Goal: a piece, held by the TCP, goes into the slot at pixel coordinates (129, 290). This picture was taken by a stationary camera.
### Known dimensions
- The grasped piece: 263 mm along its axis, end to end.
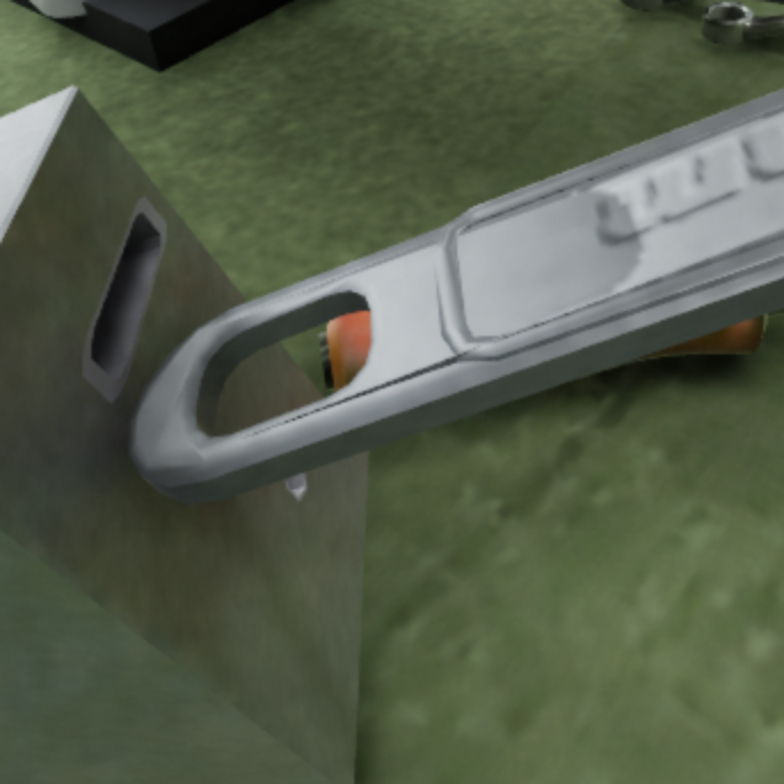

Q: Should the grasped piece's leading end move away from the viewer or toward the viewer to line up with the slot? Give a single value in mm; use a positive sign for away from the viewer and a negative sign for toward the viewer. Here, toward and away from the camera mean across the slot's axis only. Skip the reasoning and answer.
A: 7.4

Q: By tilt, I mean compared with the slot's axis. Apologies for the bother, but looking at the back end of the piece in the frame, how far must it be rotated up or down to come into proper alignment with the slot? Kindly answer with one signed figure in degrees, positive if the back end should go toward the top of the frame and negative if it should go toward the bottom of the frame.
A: -3°

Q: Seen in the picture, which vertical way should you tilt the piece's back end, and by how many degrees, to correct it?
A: Down, 3°

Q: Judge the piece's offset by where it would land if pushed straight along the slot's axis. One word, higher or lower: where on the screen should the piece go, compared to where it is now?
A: higher

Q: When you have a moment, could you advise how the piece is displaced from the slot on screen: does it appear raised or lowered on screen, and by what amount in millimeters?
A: Lowered, 15.8 mm

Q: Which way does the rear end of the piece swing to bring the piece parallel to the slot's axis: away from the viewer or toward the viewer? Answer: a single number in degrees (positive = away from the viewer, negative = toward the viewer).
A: 1
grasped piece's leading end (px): (140, 429)
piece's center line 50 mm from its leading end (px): (554, 278)
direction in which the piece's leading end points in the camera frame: [-0.88, 0.36, 0.31]
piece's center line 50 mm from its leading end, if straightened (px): (564, 300)
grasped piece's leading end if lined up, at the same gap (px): (133, 289)
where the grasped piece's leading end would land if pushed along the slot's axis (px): (135, 430)
